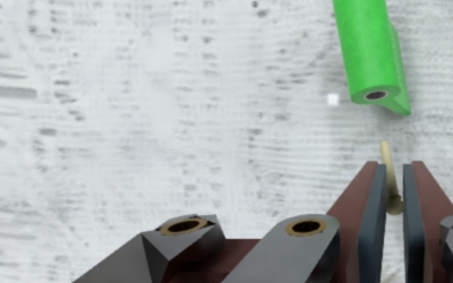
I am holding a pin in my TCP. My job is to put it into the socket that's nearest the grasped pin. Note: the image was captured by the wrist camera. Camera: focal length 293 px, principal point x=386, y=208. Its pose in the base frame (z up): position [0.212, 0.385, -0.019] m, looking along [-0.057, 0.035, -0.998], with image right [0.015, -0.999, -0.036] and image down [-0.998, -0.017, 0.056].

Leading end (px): x=383, y=142
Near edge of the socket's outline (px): x=375, y=92
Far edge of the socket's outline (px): x=376, y=98
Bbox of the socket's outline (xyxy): [365, 91, 386, 99]
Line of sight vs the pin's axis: 67°
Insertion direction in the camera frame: [-0.18, -0.98, -0.05]
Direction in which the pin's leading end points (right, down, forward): [-0.16, -0.97, 0.18]
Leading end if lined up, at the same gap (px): x=384, y=141
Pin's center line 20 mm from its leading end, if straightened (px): x=392, y=191
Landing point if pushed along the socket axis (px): x=375, y=97
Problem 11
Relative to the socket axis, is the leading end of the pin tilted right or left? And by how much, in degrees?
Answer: 1° right
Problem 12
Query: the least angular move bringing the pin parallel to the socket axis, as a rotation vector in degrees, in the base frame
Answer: [3, -13, 0]
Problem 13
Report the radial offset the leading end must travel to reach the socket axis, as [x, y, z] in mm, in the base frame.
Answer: [0.0, -0.1, 1.8]
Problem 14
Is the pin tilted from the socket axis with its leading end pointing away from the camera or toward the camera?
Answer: Away
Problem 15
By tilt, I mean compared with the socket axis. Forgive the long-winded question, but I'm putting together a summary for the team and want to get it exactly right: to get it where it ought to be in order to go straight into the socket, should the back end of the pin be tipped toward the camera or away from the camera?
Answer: Away
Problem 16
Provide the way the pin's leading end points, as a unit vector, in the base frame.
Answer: [0.96, 0.18, -0.23]
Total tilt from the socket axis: 13°
